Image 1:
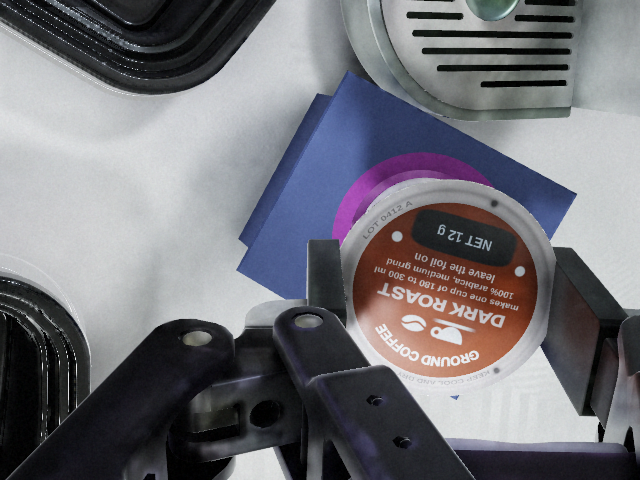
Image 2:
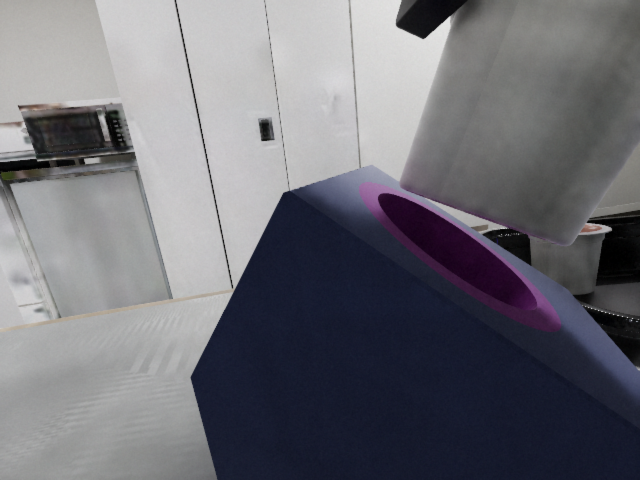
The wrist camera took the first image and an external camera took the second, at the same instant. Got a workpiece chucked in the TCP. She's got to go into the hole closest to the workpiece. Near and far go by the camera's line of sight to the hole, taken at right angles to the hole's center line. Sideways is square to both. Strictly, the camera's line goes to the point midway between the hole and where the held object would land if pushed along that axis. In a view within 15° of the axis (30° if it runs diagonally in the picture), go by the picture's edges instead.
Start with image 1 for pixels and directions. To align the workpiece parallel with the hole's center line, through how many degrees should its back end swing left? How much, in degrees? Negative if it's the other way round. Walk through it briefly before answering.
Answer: Leading end at (422, 242)
30 mm back along its center line: (436, 273)
If it were straight, that would be at (422, 241)
The difference has a component of 13.3 px right
At about 4.19 px/mm, that's 13.3 / 4.19 = 3.2 mm
Its back end leans asin(3.2 / 30) = 6° that way, so its leading end points left
So: 6
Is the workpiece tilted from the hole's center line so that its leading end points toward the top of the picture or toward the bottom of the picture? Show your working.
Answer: Leading end at (422, 242)
30 mm back along its center line: (436, 273)
If it were straight, that would be at (422, 241)
The difference has a component of 31.5 px toward the bottom of the picture
At about 4.15 px/mm, that's 31.5 / 4.15 = 7.6 mm
Its back end leans asin(7.6 / 30) = 15° that way, so its leading end points toward the top of the picture
So: up
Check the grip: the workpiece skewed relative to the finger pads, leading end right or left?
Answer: right
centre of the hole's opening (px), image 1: (420, 241)
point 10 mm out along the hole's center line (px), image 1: (420, 241)
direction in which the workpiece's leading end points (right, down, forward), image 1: [0.03, -0.25, 0.97]
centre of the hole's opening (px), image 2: (453, 242)
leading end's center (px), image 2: (474, 215)
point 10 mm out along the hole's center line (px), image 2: (482, 208)
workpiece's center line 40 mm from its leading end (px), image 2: (563, 28)
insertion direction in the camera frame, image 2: [-0.47, 0.78, 0.42]
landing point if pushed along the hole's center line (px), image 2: (452, 242)
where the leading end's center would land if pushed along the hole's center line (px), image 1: (422, 242)
